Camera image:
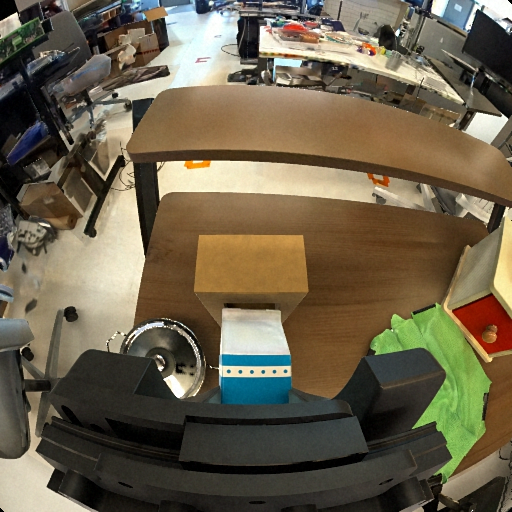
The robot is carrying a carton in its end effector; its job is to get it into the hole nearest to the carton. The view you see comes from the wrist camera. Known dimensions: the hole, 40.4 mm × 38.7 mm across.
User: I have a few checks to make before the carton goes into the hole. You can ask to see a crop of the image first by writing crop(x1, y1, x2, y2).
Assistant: crop(180, 220, 380, 420)
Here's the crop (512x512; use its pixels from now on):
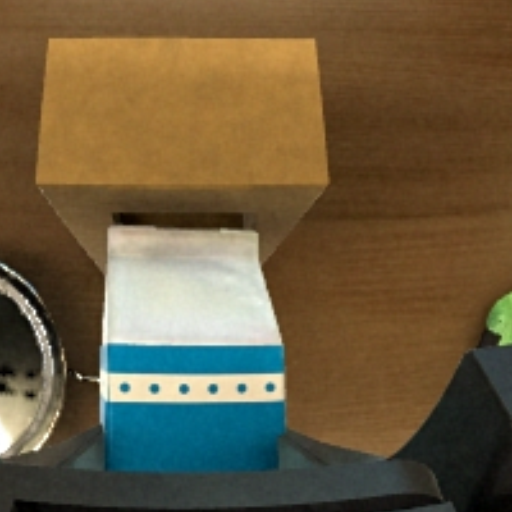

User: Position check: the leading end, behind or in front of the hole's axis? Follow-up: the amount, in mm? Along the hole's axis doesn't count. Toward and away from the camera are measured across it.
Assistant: Unclear from this view: probably between 34.0 mm in front and 18.0 mm in front. A closer look or another angle would help.

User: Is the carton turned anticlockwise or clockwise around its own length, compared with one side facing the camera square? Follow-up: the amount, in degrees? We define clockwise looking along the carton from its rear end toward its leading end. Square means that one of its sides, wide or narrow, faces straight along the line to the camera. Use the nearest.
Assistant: clockwise, 8°

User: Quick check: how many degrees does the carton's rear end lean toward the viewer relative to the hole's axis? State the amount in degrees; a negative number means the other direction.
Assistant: 0

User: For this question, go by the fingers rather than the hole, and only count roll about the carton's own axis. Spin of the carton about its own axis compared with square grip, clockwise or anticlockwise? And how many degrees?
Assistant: clockwise, 8°

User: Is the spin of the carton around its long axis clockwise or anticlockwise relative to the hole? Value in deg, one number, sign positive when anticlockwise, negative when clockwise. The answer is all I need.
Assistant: -7

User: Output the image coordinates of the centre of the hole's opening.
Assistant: [183, 228]

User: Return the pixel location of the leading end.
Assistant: [183, 227]

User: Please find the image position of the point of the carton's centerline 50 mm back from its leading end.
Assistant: [184, 425]

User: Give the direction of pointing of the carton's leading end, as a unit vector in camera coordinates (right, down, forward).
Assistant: [-0.01, -0.91, 0.41]

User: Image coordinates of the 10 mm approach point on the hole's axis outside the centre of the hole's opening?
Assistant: [183, 261]

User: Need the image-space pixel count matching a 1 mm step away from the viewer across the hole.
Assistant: 0.7

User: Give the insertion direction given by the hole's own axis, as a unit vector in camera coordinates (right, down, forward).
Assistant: [-0.01, -0.91, 0.41]

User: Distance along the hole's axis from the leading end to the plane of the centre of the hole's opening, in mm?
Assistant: 5.2 mm

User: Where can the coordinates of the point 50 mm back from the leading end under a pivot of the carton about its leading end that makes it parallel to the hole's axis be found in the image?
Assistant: [185, 425]

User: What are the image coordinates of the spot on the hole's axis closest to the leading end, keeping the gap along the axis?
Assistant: [183, 245]

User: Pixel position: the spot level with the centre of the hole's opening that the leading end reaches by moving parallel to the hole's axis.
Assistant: [183, 207]
